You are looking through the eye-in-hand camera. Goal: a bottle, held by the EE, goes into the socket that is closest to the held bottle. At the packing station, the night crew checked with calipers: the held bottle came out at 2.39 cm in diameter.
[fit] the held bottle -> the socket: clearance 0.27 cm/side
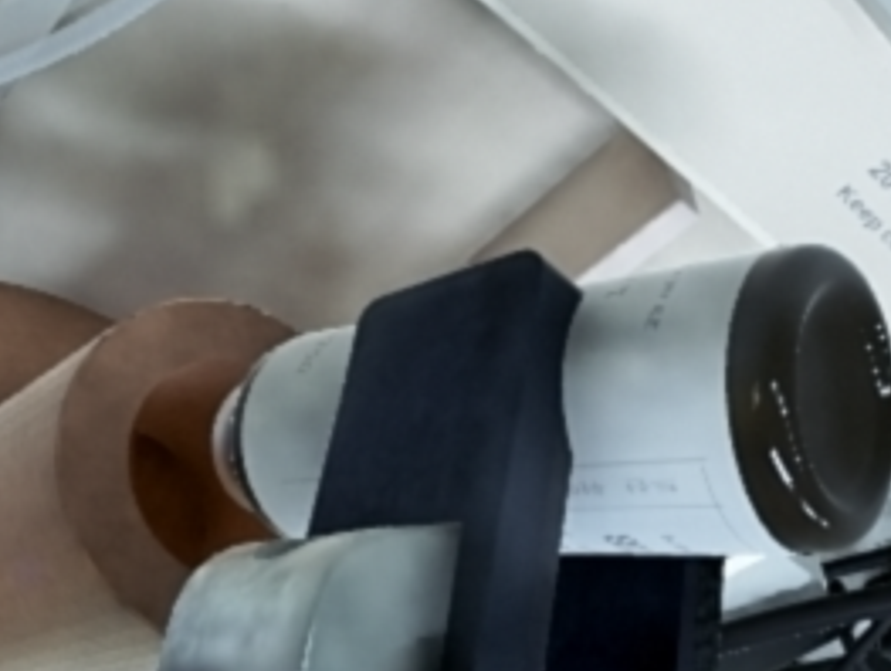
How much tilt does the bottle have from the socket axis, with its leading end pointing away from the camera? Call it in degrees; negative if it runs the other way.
-1.2
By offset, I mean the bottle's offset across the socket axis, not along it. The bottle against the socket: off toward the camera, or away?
toward the camera
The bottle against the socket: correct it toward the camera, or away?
away
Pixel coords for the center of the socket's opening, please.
(239, 469)
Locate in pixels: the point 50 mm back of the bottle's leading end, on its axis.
(628, 415)
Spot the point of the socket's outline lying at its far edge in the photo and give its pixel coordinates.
(324, 433)
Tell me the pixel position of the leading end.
(271, 446)
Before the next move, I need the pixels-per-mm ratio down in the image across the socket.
7.9
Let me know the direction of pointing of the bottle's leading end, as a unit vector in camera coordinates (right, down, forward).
[-0.77, 0.05, 0.64]
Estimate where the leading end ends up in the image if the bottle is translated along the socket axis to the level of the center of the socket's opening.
(214, 470)
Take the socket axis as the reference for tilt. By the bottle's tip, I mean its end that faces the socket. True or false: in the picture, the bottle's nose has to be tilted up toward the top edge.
False
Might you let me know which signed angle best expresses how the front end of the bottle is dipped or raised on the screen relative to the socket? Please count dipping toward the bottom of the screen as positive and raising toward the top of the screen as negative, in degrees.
-11.2°
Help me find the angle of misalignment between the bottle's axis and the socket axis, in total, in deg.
11.3°
